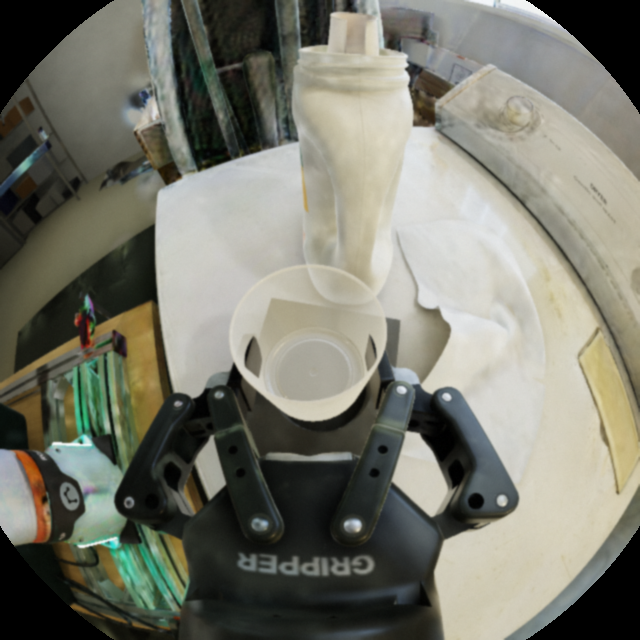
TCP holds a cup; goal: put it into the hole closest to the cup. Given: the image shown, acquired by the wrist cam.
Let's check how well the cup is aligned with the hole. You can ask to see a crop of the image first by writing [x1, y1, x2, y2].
[200, 300, 380, 480]
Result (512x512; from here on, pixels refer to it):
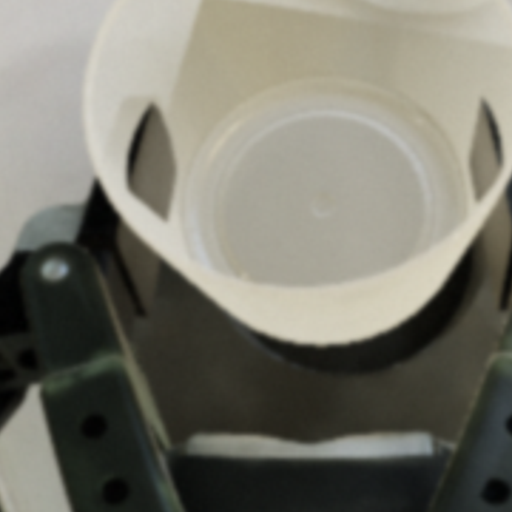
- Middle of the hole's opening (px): x=344, y=226
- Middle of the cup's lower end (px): x=323, y=207
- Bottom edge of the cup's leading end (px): x=322, y=341
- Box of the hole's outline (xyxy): [197, 89, 490, 374]
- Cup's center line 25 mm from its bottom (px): x=317, y=162
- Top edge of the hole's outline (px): x=344, y=89
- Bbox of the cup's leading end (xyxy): [190, 88, 459, 341]
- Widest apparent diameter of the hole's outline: 294 px
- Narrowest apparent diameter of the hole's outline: 284 px
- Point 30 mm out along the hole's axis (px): x=341, y=194
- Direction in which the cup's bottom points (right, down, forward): [0.03, 0.51, 0.86]
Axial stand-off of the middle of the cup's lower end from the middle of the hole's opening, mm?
Hard to tell from nearly end-on: roughly 0 to 12 mm. A look from the side would settle it.
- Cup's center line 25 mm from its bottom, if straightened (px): x=317, y=177
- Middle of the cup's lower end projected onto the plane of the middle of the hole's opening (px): x=324, y=213
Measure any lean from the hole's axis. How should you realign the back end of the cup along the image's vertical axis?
Tilt it down
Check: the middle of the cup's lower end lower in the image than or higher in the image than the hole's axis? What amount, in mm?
3.0 mm higher
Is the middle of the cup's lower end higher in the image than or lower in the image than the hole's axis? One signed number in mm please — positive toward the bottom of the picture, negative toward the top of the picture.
-3.0
